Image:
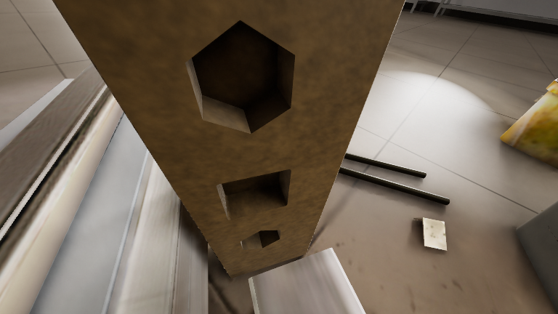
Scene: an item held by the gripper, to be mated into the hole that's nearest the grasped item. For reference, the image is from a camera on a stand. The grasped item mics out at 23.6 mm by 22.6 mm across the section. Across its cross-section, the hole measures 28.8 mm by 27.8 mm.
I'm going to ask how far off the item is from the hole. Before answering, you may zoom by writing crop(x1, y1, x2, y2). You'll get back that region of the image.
crop(110, 44, 380, 314)
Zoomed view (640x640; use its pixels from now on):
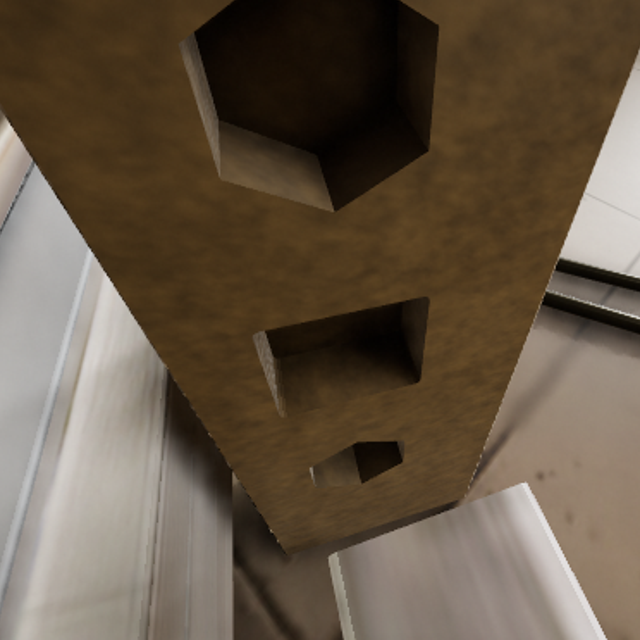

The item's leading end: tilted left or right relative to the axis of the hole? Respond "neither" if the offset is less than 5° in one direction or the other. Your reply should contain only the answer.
neither

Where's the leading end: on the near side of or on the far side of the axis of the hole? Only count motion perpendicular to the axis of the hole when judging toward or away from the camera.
near side

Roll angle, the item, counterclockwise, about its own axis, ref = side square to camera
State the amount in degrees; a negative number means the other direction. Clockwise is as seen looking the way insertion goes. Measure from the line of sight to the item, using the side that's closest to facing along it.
-9

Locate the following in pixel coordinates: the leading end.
(425, 543)

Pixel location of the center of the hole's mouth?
(349, 362)

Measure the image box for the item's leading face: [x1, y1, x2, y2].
[327, 480, 528, 596]

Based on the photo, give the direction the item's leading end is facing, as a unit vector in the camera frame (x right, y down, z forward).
[-0.32, -0.68, 0.66]

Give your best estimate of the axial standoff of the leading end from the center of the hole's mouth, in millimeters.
31.8 mm

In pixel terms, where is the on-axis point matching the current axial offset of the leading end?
(400, 561)
